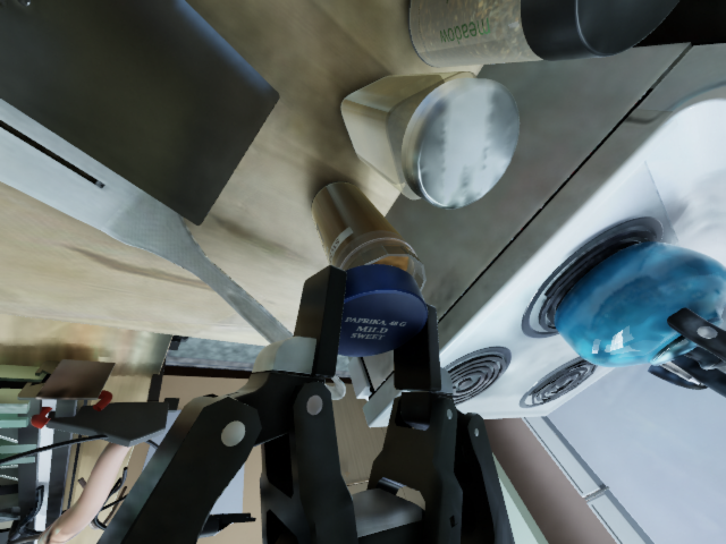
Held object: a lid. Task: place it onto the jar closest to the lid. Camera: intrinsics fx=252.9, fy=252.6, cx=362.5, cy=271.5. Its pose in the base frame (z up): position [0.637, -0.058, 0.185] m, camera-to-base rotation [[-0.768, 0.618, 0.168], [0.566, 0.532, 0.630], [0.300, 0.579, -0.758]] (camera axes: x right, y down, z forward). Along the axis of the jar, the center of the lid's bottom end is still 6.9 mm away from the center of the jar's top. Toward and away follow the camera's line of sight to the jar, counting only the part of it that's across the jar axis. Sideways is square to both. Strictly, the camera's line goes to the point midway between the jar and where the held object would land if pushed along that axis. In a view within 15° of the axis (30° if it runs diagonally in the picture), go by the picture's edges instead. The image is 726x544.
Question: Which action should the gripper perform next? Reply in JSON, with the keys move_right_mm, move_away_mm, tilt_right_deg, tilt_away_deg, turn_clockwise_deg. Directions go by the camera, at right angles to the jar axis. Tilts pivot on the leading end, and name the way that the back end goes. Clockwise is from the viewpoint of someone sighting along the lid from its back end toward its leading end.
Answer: {"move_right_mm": 11.4, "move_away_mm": 5.3, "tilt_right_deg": 9, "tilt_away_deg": -3, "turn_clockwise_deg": 0}

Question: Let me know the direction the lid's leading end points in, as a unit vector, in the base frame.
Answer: [-0.16, 0.00, -0.99]

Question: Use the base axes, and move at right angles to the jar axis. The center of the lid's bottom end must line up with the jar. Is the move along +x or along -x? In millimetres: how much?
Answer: -x, 9.8 mm

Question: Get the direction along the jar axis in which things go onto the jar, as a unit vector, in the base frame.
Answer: [0.00, 0.00, -1.00]

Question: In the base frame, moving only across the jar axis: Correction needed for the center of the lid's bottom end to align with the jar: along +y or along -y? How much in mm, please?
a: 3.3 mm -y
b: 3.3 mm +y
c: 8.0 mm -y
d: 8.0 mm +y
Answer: d

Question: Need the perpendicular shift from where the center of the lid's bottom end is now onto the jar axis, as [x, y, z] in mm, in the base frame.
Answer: [-9.8, 8.0, 0.0]
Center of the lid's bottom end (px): (367, 303)
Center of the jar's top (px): (387, 289)
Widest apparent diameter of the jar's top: 86 px
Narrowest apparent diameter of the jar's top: 59 px
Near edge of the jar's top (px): (372, 259)
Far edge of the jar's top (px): (398, 313)
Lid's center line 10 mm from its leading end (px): (371, 321)
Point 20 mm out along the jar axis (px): (404, 319)
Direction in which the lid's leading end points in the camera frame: [-0.17, -0.68, 0.72]
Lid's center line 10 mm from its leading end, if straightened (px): (374, 319)
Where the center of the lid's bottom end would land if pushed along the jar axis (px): (362, 294)
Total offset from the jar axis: 12.6 mm
